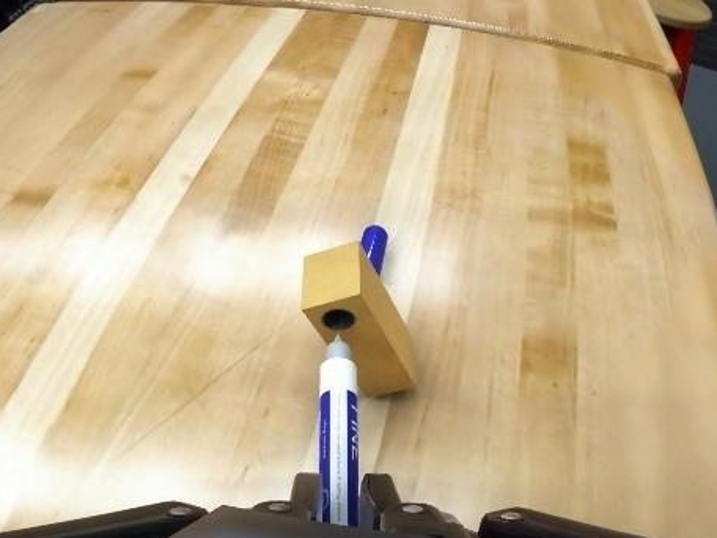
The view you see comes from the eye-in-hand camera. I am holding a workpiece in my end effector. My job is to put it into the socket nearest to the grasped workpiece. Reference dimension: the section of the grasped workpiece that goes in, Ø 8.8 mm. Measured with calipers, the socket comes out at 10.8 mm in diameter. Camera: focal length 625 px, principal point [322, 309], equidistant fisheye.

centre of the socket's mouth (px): [338, 319]
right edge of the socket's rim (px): [354, 319]
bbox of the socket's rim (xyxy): [322, 309, 354, 329]
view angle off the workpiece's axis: 48 degrees
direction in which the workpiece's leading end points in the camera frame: [0.01, -0.72, 0.69]
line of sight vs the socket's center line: 52 degrees
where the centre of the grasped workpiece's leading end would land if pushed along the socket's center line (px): [338, 325]
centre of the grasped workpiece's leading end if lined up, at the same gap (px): [338, 328]

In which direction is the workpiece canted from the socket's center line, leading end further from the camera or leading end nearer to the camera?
further

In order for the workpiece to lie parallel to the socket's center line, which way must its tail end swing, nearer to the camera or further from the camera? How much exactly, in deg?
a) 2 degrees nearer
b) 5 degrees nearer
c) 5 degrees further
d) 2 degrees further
c

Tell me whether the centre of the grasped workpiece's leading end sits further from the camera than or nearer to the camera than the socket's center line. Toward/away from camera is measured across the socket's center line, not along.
further

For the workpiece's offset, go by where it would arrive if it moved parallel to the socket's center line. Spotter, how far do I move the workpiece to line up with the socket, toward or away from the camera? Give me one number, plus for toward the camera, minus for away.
+3.4 mm
